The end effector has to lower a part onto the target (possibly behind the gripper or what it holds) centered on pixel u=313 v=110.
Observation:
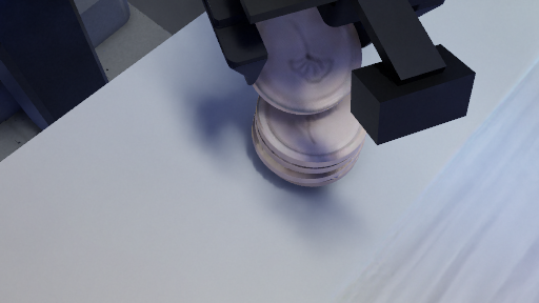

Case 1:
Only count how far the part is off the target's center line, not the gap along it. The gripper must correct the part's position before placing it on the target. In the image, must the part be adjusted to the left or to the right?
To the right
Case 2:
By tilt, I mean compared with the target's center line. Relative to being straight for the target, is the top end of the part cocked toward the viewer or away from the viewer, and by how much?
Toward the viewer, 20.0°
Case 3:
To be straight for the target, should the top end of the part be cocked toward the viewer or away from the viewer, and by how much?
Away from the viewer, 20.0°
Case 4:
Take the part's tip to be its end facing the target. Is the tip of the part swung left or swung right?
It's swung left.
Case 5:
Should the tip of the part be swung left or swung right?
It should be swung right.
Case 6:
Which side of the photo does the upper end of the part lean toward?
The right.
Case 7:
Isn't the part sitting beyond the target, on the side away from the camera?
Yes
